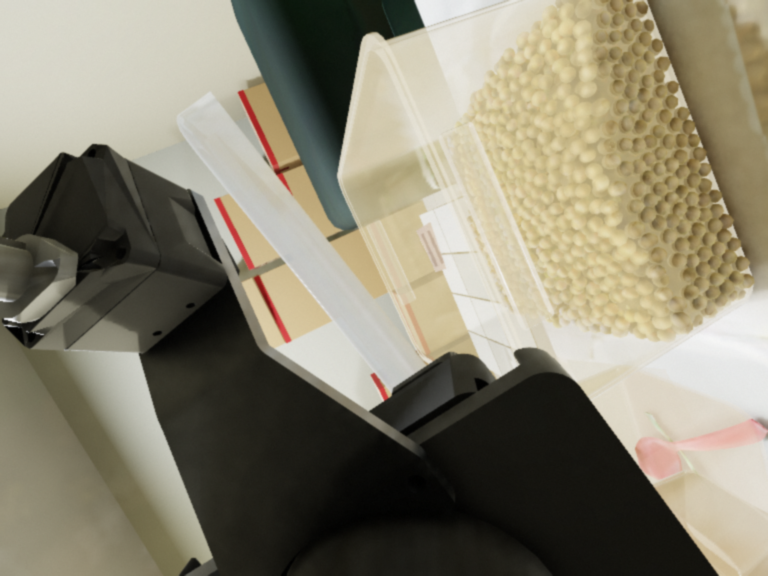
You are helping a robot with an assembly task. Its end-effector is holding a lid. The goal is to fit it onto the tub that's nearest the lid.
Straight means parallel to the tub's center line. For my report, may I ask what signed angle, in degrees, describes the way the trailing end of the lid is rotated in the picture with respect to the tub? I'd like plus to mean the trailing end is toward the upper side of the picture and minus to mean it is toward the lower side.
-13°

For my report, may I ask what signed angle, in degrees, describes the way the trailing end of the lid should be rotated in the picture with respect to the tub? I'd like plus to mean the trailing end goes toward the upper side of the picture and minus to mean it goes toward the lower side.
+13°

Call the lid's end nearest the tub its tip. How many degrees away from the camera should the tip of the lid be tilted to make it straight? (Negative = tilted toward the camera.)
6°

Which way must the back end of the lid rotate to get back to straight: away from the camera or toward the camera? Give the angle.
Toward the camera, 6°

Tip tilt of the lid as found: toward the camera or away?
As found, the tip is tilted 6° toward the camera.

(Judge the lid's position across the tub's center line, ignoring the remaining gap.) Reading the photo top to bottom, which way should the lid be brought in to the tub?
Toward the bottom

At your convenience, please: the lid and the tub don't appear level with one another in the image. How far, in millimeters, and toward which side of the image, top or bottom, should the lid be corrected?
Toward the bottom, 2.2 mm

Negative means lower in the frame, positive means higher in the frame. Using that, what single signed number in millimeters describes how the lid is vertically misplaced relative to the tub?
+2.2 mm
